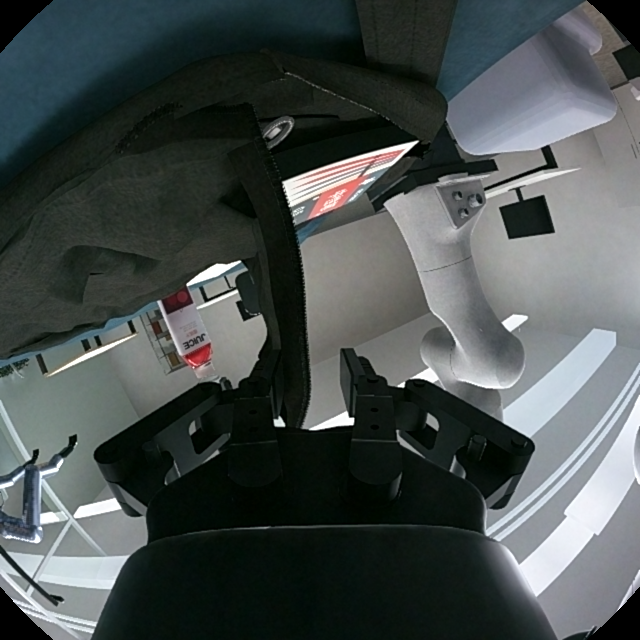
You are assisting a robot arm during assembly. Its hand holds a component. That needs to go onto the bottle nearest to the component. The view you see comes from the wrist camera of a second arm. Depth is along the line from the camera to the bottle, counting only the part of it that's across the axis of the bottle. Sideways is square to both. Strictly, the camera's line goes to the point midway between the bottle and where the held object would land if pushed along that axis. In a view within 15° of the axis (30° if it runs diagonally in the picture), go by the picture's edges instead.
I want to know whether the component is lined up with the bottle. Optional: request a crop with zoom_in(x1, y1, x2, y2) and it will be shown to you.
zoom_in(160, 320, 260, 420)
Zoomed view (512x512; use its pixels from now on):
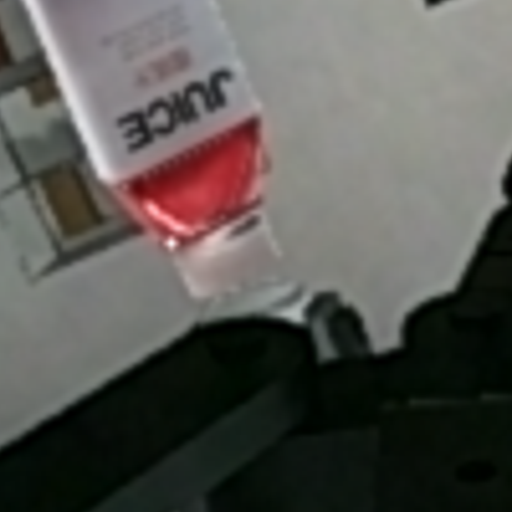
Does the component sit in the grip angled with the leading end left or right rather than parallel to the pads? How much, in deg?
Unclear from this view: probably between 61° left and 22° right. I'd look again from closer, or from another side.
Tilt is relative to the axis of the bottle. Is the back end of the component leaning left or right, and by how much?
Left, 6°
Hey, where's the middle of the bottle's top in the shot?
[236, 275]
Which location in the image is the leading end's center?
[249, 298]
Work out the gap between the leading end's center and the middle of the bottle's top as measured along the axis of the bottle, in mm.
10 mm
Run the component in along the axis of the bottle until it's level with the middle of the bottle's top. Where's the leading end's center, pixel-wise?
[237, 273]
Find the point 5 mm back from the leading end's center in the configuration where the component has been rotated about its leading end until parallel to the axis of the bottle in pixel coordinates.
[256, 310]
